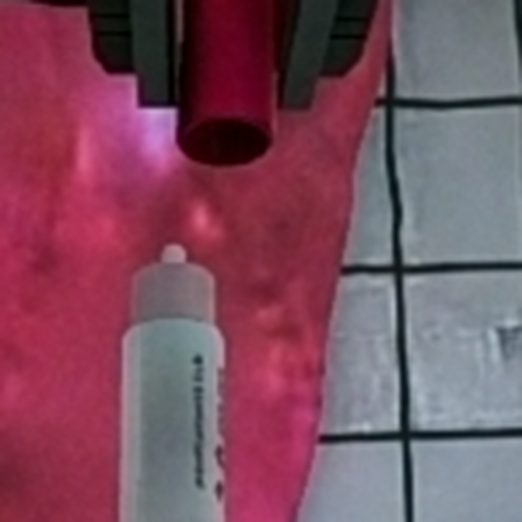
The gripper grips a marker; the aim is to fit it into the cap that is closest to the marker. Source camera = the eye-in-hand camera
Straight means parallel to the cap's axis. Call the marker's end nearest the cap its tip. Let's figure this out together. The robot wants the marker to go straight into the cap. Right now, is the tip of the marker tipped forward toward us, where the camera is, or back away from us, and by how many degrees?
Back away from us, 5 degrees.
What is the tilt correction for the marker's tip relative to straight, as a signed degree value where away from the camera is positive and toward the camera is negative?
-5°
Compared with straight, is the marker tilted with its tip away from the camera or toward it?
It's tilted with its tip away from the camera.
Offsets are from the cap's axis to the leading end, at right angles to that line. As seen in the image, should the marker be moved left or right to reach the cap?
Right
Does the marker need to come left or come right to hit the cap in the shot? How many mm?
Right, 7.9 mm
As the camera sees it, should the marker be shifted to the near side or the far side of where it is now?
the far side
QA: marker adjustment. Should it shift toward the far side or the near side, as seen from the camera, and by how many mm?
Far side, 8.6 mm
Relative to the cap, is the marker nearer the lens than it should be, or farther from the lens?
Nearer
